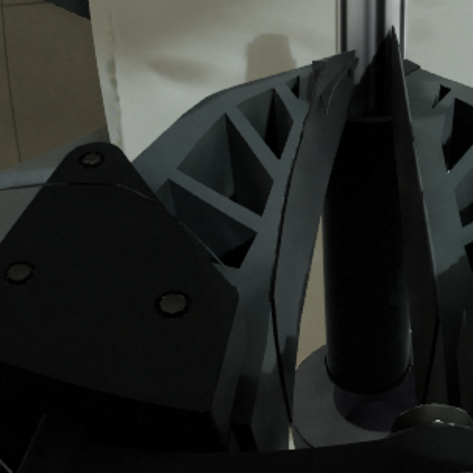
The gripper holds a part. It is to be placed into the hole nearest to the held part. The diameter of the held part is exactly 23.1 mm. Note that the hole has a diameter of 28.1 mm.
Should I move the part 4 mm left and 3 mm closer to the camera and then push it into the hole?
No. That move goes the wrong way. Swing the part's rear end 2° closer to the camera, pivoting on its leading end. Shift the part 4 mm right and 3 mm closer to the camera. Then slide it straight in.

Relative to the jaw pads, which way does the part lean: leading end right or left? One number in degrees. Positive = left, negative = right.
-1

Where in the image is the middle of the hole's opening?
(383, 393)

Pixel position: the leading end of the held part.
(367, 365)

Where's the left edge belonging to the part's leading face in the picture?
(324, 364)

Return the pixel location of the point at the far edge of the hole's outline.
(382, 358)

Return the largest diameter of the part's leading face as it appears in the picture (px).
85 px

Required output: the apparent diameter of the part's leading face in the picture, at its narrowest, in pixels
58 px

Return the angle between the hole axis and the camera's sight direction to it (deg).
37°

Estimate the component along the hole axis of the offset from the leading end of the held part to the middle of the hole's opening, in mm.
10 mm

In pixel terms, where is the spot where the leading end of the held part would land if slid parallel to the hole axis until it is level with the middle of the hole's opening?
(368, 387)

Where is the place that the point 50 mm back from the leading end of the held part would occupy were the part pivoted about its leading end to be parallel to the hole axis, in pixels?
(363, 229)
